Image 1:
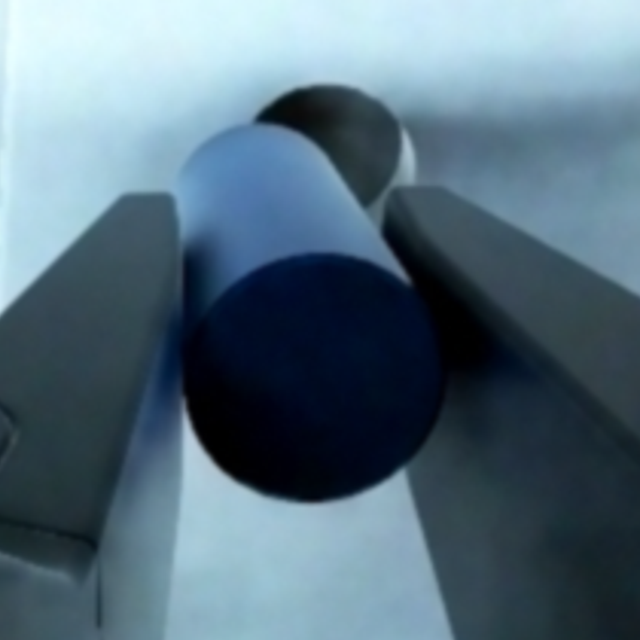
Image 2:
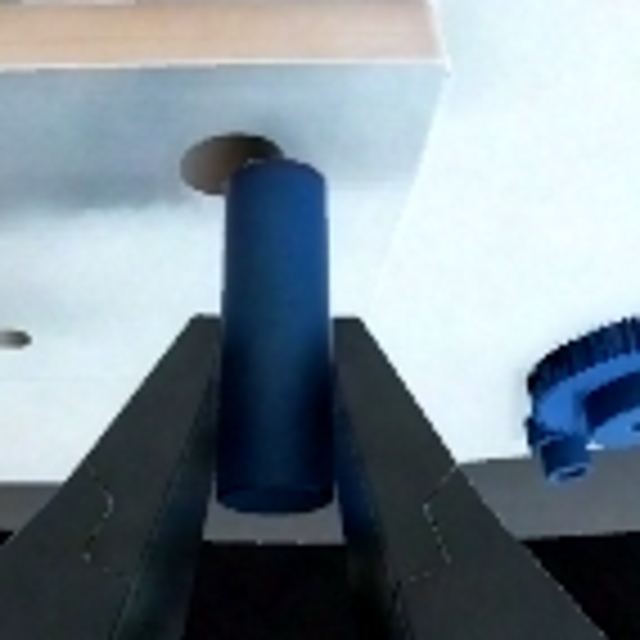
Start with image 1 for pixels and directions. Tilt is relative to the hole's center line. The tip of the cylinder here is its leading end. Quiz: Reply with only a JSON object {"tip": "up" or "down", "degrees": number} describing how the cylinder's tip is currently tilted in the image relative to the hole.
{"tip": "down", "degrees": 2}

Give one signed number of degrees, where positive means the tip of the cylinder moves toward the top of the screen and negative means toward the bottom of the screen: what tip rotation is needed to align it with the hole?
2

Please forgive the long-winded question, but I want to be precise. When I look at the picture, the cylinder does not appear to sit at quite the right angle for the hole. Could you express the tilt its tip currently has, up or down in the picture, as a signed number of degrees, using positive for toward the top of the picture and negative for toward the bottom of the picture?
-2°

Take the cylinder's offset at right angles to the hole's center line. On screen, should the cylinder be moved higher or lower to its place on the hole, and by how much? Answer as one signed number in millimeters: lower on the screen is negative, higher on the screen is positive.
+2.1 mm

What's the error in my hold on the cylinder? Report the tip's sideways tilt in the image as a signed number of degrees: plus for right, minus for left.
-5°

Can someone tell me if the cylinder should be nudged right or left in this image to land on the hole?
It should be nudged right.

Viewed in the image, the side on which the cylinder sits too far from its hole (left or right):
Left

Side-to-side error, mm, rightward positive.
-6.4 mm
